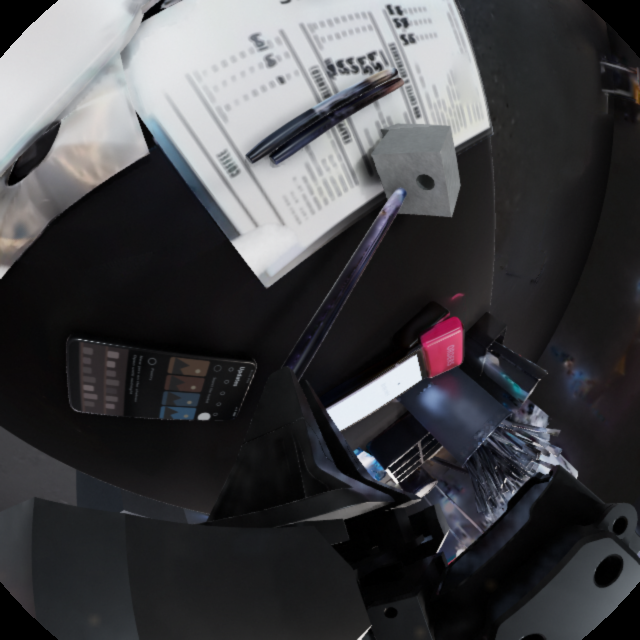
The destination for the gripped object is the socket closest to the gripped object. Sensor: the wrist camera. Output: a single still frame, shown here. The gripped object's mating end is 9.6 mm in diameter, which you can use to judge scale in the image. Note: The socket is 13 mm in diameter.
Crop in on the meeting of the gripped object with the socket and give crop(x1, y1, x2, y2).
crop(340, 150, 450, 260)
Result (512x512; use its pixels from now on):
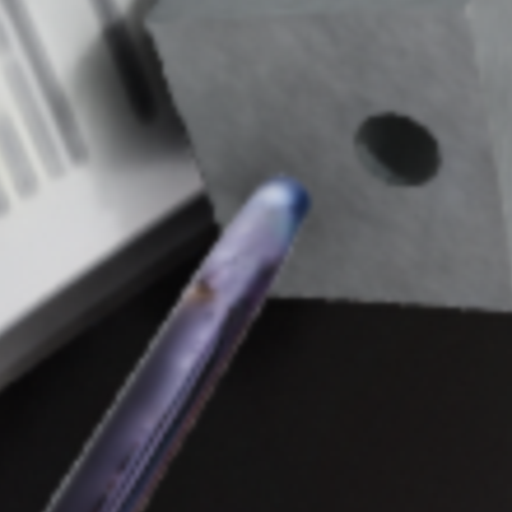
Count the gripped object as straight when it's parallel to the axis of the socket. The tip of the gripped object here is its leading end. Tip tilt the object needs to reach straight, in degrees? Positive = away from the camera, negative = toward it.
+2°
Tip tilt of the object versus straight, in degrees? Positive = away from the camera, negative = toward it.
-2°
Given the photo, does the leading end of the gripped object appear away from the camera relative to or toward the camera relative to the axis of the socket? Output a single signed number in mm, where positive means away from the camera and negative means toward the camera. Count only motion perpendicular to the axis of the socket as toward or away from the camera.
+11.5
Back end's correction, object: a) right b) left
a
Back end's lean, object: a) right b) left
b
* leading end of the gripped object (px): (286, 194)
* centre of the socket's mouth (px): (397, 150)
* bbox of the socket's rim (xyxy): [353, 112, 441, 187]
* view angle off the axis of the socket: 37 degrees
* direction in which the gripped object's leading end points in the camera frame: [0.50, -0.81, 0.30]
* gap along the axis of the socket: 6.7 mm
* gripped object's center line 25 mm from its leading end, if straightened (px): (233, 300)
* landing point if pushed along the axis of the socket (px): (299, 169)
